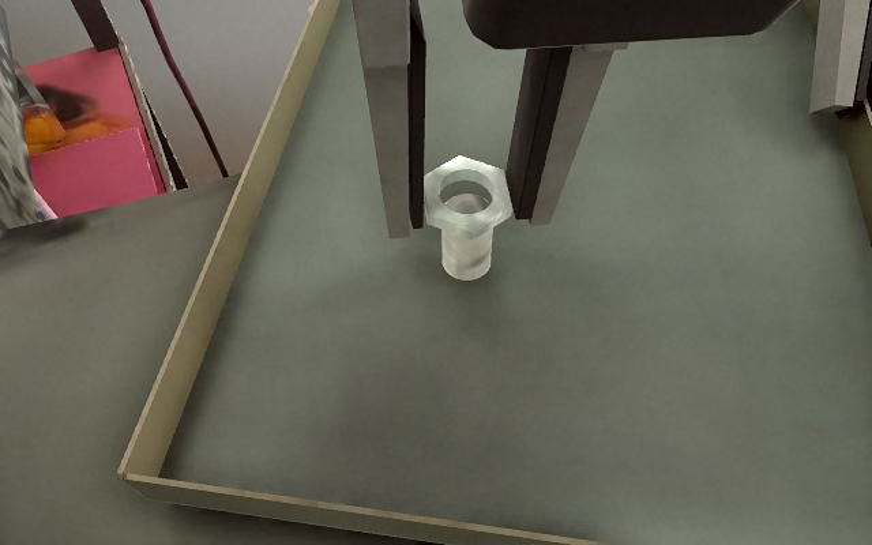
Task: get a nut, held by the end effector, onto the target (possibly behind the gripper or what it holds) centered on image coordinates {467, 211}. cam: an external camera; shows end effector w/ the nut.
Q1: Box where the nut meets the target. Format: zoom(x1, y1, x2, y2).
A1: zoom(400, 140, 550, 290)
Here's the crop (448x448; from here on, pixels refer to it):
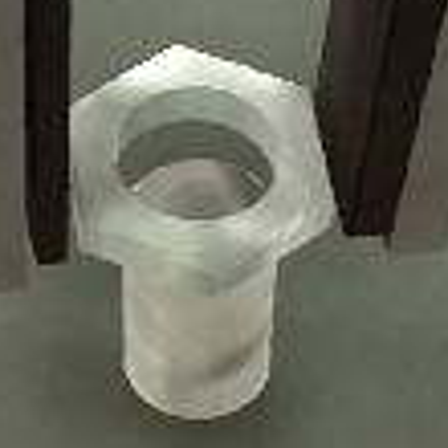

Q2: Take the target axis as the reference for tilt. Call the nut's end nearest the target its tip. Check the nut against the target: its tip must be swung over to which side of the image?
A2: Right

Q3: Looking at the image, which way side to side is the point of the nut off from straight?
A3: Left

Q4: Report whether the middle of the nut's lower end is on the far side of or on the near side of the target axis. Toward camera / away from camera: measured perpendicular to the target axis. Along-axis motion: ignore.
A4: Far side

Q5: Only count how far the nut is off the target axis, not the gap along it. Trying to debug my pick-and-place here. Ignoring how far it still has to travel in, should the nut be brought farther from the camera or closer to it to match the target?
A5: Closer

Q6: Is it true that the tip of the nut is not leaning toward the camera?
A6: Yes

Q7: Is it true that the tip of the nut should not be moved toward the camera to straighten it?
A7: No

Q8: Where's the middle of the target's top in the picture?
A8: (201, 212)

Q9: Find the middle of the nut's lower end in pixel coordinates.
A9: (194, 184)

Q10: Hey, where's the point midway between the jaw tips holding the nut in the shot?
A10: (194, 186)

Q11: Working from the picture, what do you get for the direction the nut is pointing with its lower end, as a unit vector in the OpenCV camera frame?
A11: [-0.02, 0.51, 0.86]

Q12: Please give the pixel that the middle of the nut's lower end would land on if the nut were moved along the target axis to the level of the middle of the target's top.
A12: (193, 202)

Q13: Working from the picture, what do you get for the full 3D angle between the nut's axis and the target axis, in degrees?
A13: 5
